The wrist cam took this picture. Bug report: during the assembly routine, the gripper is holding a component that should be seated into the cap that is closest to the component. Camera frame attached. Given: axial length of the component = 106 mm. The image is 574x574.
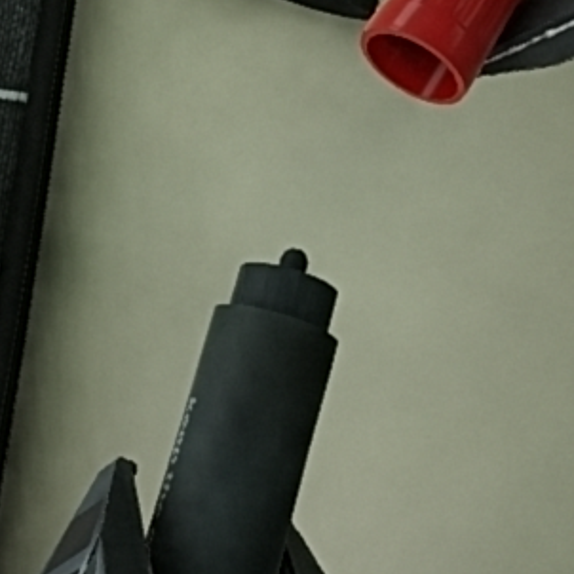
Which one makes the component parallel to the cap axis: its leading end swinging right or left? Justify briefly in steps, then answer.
Leading end at [297, 248]
30 mm back along its center line: [242, 446]
If it were straight, that would be at [188, 421]
The difference has a component of 58.8 px right
At about 7.08 px/mm, that's 58.8 / 7.08 = 8.3 mm
Its back end leans asin(8.3 / 30) = 16° that way, so its leading end points left
Answer: right

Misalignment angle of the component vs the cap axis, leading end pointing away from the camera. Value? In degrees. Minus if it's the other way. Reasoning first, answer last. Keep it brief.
If it were straight, the component would be seen about 78° from end-on
It's seen about 74° from end-on
Its back end leans 78 - 74 = 4° towards the camera, so its leading end points away from the camera
Answer: 4
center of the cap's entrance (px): [411, 67]
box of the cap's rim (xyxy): [366, 33, 458, 99]
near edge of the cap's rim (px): [424, 46]
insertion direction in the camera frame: [0.54, -0.81, 0.23]
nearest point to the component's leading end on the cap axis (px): [296, 248]
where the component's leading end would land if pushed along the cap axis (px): [413, 67]
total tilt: 17°
